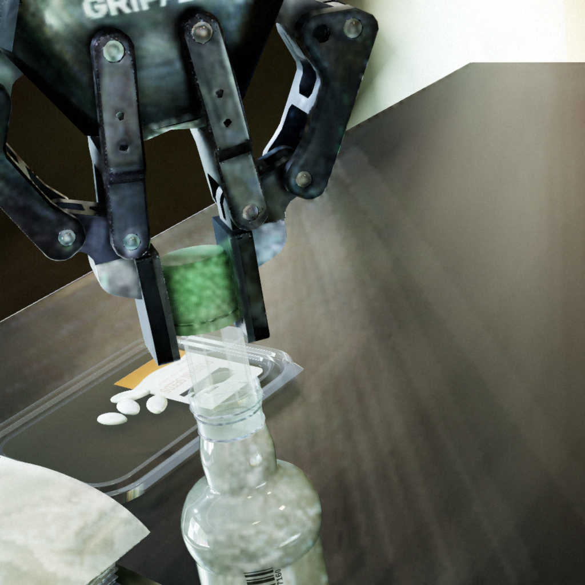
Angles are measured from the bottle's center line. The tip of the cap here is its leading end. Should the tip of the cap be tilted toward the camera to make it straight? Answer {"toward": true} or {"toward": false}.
{"toward": false}
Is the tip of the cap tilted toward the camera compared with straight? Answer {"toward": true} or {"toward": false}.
{"toward": true}
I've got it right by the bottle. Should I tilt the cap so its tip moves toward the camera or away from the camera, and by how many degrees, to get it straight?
Tip away from the camera, 6°
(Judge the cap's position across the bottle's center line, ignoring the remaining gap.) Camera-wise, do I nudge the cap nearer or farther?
nearer
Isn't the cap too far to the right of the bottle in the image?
No
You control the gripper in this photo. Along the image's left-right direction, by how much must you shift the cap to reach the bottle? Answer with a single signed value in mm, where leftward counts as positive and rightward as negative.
-2.0 mm
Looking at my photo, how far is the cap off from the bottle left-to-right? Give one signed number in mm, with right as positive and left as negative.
-2.0 mm
